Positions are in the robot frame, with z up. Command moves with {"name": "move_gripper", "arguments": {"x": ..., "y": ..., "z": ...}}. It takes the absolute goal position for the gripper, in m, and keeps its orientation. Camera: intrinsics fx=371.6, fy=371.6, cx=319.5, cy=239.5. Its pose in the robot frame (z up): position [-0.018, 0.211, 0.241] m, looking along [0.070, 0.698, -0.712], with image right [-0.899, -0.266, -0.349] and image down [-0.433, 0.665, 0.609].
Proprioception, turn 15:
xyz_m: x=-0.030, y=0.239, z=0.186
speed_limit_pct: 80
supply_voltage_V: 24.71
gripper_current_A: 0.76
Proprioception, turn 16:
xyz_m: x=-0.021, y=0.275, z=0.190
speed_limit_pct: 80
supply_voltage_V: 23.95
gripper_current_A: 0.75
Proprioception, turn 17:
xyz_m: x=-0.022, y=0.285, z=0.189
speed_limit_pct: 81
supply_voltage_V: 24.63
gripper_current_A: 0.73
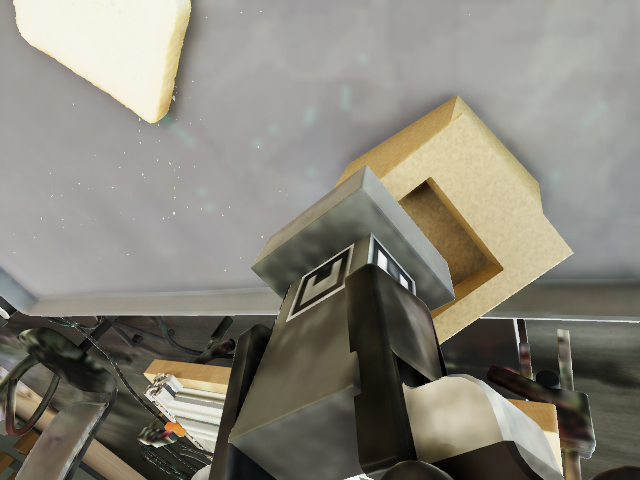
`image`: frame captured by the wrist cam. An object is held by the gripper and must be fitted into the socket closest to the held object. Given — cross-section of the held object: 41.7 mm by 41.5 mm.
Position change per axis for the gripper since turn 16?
x=-0.001, y=0.010, z=-0.001
